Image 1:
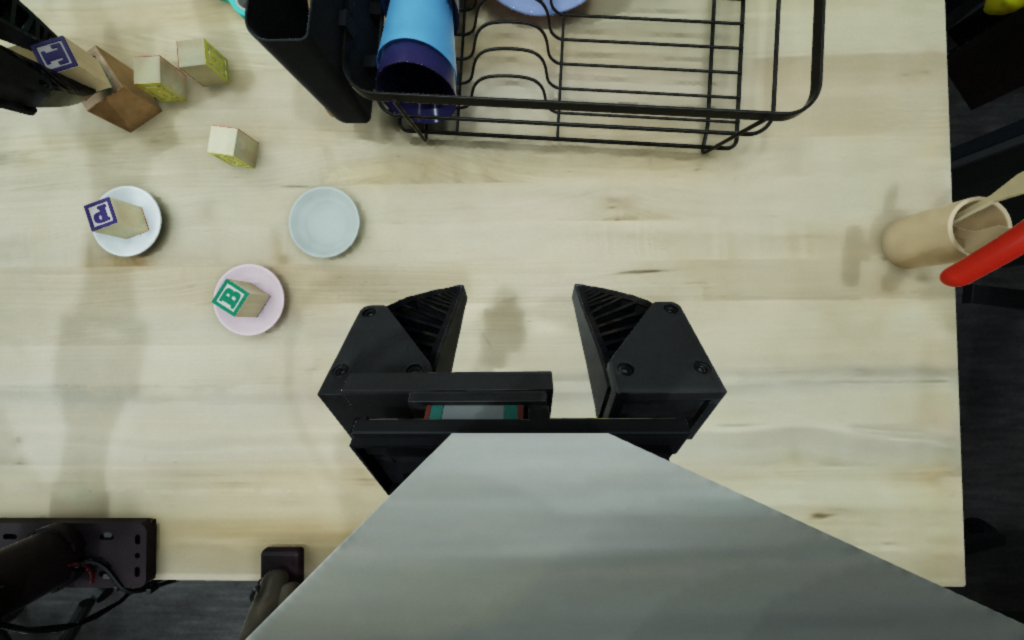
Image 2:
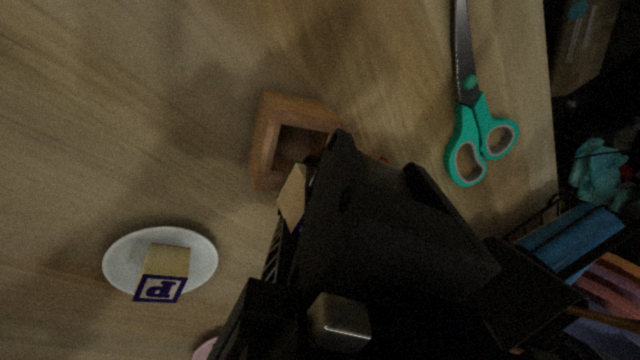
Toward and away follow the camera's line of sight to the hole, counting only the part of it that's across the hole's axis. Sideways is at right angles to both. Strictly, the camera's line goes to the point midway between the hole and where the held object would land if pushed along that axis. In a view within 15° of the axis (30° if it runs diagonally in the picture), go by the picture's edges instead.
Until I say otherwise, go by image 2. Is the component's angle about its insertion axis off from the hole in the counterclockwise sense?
No.
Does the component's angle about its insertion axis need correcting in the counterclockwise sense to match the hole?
Yes.
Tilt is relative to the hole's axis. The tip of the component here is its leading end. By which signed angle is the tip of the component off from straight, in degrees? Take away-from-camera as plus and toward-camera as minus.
-9°
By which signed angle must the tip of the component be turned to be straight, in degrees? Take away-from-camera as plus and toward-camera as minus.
+9°
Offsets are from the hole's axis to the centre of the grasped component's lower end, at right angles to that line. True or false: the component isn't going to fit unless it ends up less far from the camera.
True
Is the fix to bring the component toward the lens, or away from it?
Toward the lens, 17 mm.
